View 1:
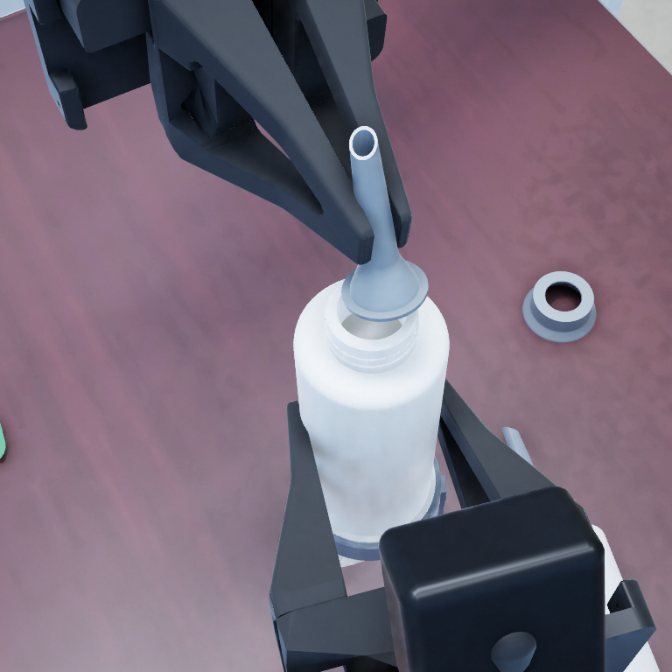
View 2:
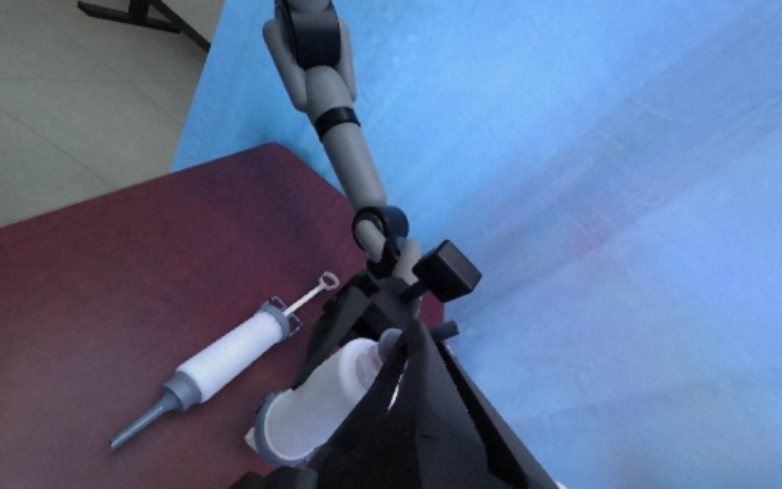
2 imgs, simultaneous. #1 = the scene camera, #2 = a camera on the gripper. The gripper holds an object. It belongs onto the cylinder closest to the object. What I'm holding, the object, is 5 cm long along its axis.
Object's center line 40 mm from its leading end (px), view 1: (366, 168)
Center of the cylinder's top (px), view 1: (371, 309)
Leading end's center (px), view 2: (395, 349)
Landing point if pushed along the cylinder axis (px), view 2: (383, 356)
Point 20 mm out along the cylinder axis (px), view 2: (410, 347)
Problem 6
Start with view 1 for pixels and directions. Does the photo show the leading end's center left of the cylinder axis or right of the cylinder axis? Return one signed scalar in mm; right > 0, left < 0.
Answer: +3.4
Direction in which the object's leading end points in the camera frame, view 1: [0.14, 0.69, 0.71]
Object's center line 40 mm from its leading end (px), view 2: (445, 330)
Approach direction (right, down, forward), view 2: [-0.63, 0.60, 0.48]
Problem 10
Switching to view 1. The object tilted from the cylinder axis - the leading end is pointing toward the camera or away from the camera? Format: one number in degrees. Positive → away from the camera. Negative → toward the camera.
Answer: -13
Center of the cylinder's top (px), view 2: (386, 362)
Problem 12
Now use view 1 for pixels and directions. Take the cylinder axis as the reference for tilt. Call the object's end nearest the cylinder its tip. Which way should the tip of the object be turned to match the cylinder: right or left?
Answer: Left
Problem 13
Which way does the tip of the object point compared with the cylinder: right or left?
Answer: Right
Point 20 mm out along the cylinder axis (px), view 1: (372, 266)
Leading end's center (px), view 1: (384, 290)
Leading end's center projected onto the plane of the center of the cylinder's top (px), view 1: (384, 311)
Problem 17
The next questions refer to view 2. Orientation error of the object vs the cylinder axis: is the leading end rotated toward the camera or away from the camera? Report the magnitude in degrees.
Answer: Away, 12°
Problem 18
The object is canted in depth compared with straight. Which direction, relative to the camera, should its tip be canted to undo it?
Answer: Toward the camera
